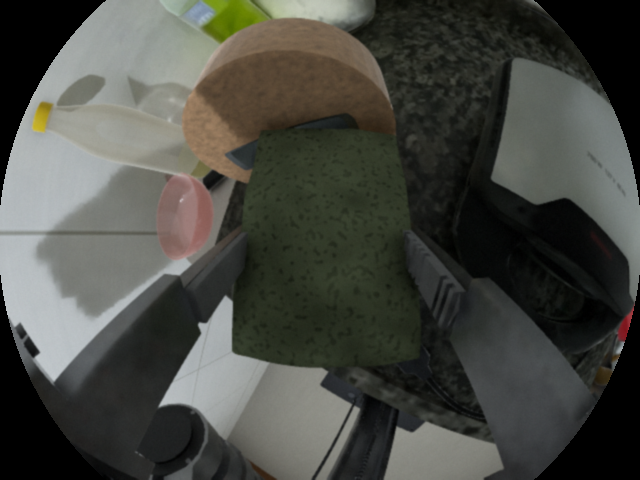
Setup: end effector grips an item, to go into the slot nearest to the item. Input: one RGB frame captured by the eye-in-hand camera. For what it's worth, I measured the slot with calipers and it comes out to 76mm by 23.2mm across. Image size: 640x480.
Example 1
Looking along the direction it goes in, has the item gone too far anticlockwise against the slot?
No
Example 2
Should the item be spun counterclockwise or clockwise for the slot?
Counterclockwise
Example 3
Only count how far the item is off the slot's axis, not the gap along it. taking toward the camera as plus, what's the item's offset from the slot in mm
+11.5 mm
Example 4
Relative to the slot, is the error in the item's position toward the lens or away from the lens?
Toward the lens
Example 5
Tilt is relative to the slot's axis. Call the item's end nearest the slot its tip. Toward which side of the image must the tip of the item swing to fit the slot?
Left
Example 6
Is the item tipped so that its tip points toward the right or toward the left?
Its tip points toward the right.
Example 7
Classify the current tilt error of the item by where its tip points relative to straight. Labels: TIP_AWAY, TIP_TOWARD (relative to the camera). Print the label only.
TIP_AWAY
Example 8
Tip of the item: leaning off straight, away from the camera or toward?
Away
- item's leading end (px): [327, 138]
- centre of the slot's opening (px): [287, 144]
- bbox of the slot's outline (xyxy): [233, 118, 353, 166]
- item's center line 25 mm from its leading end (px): [327, 175]
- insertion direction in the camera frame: [-0.01, -0.98, 0.22]
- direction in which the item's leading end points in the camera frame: [0.02, -0.96, 0.28]
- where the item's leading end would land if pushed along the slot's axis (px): [327, 133]
